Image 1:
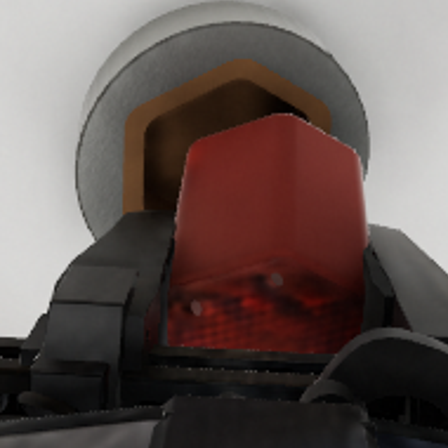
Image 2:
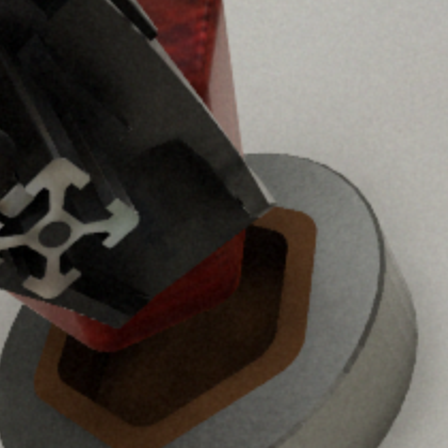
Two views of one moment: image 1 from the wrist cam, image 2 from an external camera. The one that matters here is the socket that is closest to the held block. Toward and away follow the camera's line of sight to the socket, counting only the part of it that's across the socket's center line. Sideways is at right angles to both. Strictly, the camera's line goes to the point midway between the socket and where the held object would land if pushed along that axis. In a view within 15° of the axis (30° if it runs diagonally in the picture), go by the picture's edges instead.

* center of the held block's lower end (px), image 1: (272, 181)
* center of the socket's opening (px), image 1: (228, 164)
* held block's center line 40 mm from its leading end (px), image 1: (266, 334)
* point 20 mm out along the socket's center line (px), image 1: (242, 209)
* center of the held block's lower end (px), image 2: (126, 246)
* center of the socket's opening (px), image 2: (167, 310)
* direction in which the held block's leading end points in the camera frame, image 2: [0.20, 0.52, 0.83]
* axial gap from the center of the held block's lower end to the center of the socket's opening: 9 mm
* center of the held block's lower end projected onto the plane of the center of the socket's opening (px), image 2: (152, 279)
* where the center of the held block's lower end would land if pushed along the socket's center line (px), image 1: (265, 163)
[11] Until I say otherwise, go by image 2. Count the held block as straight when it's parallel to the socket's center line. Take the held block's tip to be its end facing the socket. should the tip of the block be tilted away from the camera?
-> no
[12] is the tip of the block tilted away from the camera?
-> yes
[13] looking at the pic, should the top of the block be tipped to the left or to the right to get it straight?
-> left
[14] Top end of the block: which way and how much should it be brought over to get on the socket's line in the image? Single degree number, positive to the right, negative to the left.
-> -13°
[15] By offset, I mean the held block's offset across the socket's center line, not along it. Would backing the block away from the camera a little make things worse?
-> Yes
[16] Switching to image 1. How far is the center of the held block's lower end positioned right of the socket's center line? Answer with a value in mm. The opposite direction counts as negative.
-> +8
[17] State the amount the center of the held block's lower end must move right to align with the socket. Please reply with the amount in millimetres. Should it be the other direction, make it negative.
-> -8
